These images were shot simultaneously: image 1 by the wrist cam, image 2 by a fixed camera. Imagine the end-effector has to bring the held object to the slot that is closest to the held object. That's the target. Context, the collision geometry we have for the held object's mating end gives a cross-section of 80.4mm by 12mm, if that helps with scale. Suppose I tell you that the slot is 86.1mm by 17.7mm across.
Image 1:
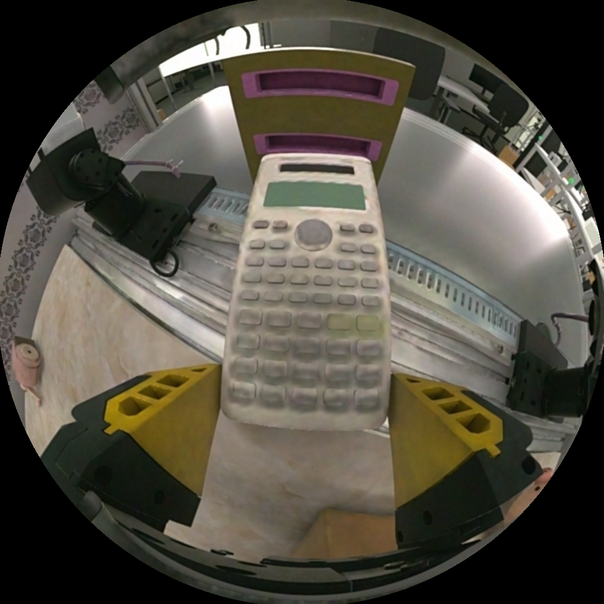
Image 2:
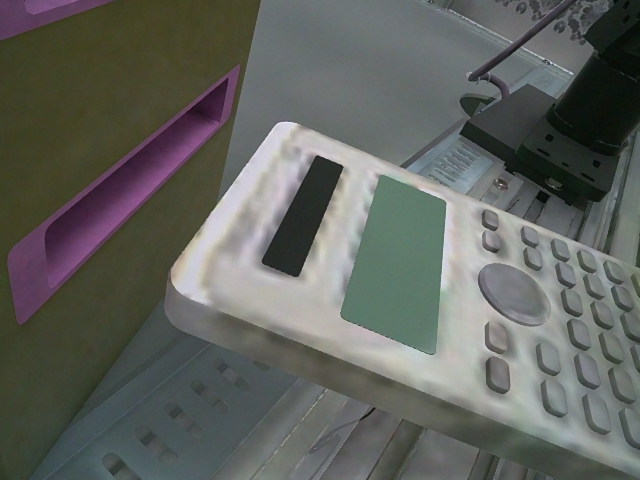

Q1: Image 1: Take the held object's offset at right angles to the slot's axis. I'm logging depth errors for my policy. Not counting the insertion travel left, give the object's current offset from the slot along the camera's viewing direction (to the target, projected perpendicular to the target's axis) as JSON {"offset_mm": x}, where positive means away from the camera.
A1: {"offset_mm": 1.6}

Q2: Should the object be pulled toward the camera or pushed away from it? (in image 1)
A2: pulled
